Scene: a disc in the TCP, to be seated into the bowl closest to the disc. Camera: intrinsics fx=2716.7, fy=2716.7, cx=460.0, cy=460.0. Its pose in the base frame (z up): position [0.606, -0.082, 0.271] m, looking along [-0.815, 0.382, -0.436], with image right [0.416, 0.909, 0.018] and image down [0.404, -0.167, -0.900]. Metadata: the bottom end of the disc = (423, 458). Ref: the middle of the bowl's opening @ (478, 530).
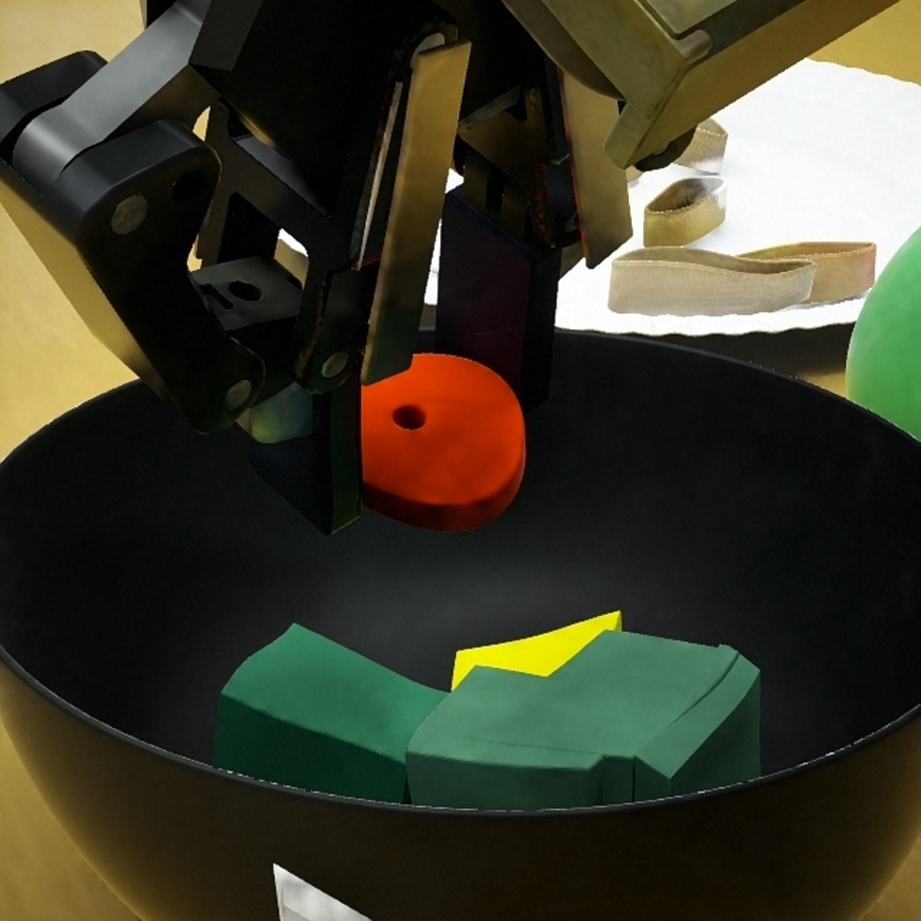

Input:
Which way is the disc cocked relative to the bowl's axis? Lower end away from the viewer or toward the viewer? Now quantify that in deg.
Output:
20° away
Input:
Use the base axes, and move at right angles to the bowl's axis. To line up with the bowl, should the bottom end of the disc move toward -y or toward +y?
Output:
+y
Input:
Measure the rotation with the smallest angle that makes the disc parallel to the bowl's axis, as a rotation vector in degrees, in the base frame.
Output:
[-10, -18, 0]
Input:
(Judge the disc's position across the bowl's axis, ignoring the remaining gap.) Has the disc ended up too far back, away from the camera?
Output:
Yes
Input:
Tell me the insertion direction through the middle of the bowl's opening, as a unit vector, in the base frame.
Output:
[0.00, 0.00, -1.00]
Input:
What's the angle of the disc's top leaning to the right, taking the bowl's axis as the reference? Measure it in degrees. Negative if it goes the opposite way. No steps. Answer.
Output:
-1
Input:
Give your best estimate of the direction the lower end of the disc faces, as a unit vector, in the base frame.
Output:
[-0.31, 0.16, -0.94]
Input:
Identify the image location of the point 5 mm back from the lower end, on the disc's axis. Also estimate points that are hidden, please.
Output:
(422, 437)
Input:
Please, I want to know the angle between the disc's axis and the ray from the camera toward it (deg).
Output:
44
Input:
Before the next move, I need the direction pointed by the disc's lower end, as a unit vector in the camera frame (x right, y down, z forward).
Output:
[0.01, 0.69, 0.72]
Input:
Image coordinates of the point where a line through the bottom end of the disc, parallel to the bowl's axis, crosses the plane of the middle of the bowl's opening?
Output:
(422, 498)
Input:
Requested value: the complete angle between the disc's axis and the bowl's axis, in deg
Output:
20
